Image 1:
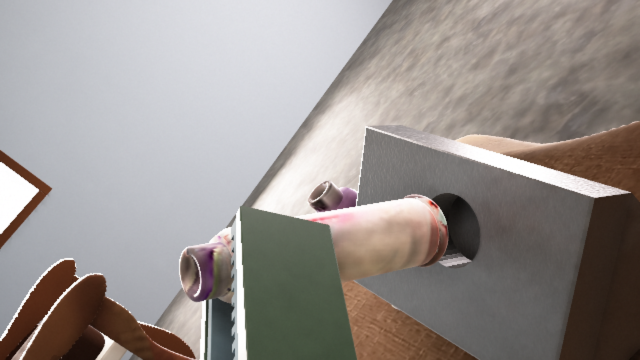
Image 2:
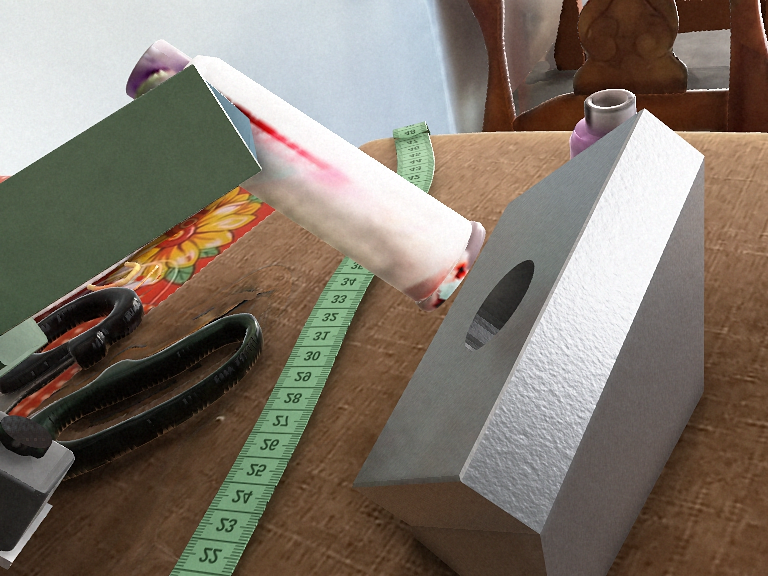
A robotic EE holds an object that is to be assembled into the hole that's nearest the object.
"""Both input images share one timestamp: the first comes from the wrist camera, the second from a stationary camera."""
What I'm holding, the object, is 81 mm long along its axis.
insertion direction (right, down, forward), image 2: [0.81, 0.57, 0.16]
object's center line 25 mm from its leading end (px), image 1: (361, 240)
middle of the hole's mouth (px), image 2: (498, 305)
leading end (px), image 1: (421, 230)
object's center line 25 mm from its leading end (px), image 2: (364, 208)
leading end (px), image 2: (455, 269)
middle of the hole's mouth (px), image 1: (449, 230)

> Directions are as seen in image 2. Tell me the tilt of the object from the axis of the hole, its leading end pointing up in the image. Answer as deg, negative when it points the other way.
1

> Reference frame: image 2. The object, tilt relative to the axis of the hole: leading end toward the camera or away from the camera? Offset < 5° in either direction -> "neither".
neither
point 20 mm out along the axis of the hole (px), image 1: (405, 237)
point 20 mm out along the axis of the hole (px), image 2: (430, 256)
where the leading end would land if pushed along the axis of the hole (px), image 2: (502, 303)

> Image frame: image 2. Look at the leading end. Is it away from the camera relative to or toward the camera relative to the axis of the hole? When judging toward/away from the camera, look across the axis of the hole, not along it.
toward

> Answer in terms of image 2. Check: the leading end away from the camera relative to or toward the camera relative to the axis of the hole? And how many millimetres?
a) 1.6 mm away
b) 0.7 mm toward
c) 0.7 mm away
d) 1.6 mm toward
d
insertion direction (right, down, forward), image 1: [0.81, -0.06, 0.58]
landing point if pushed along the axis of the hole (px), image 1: (450, 225)
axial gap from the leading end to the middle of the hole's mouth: 13.8 mm
